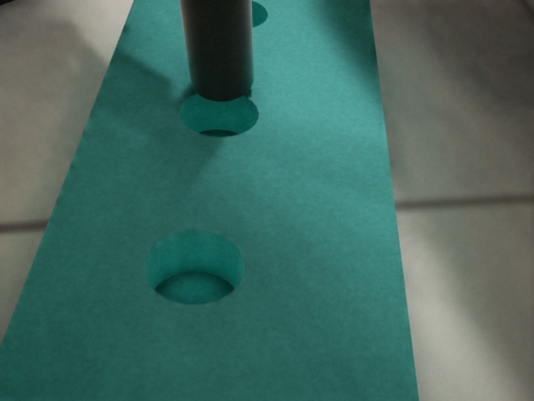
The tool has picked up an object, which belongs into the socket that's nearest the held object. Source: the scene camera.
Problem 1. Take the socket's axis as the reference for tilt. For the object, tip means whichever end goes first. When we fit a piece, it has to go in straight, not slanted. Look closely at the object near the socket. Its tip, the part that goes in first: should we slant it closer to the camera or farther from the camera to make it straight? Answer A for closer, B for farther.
A

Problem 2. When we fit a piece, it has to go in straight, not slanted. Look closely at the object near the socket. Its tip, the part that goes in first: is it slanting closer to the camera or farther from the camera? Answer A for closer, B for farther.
B

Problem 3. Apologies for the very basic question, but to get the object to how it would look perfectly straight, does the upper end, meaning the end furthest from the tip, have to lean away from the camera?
Yes

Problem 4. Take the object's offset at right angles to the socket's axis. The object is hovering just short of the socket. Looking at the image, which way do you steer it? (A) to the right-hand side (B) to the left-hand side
B

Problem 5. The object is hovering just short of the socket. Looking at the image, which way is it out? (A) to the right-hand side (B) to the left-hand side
A

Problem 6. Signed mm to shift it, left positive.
1 mm

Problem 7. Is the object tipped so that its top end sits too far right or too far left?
left

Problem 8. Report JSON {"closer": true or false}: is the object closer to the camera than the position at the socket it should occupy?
{"closer": false}

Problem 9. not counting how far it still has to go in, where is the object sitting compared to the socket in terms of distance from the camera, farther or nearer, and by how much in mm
farther, 14 mm

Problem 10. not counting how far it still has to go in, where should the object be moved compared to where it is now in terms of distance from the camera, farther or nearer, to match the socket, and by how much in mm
nearer, 14 mm
